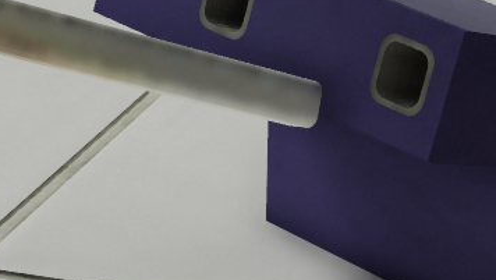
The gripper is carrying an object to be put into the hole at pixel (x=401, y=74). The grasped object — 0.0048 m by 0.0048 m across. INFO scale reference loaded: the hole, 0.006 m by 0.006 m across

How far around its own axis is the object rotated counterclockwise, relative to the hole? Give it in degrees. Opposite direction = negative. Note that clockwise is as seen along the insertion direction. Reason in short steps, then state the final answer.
Across its leading end, its midline runs from (297, 126) to (305, 80)
Matched to the hole, that would run from (293, 125) to (309, 81)
So it's rolled about 13° counterclockwise
=> +13
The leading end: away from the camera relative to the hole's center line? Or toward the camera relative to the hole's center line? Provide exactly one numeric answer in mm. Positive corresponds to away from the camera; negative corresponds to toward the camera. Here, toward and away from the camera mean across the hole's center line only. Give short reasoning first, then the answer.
Leading end at (301, 103), hole at (401, 74)
Gap along the axis ≈ 2.7 mm
Pushed straight in, it lands at (320, 105)
Its miss has a component of 78.1 px away from the camera
Scale that way ≈ 7.47 px/mm
Offset = 78.1 / 7.47 = 10.5 mm
=> +10.5
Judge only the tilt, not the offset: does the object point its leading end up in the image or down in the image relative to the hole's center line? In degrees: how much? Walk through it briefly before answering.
Leading end at (301, 103)
30 mm back along its center line: (63, 42)
If it were straight, that would be at (52, 80)
The difference has a component of 39.5 px up in the image
At about 11.48 px/mm, that's 39.5 / 11.48 = 3.4 mm
Its back end leans asin(3.4 / 30) = 7° that way, so its leading end points down in the image
=> Down, 7 degrees
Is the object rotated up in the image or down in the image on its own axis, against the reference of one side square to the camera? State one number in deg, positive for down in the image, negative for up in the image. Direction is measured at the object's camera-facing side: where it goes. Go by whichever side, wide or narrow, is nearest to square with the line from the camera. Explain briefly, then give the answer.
Across its leading end, its midline runs from (297, 126) to (305, 80)
Square to the camera, that would run from (295, 126) to (307, 80)
So it's rolled about 6° up in the image
=> -6
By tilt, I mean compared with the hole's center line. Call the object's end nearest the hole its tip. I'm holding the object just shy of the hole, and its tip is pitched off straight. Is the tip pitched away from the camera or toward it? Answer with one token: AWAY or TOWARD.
AWAY
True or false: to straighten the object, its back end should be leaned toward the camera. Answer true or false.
false
